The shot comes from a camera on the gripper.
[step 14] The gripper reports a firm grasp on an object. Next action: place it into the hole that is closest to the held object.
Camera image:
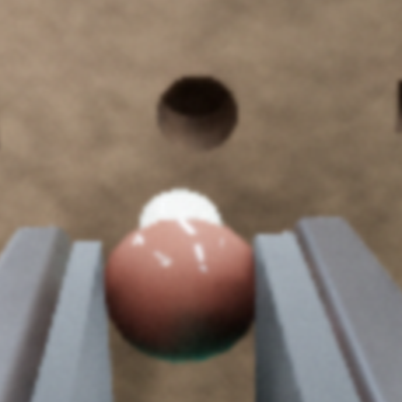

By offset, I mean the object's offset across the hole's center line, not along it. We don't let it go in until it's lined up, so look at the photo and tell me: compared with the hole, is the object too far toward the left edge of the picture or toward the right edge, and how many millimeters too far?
Toward the left edge, 2.1 mm

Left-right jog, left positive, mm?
-2.1 mm
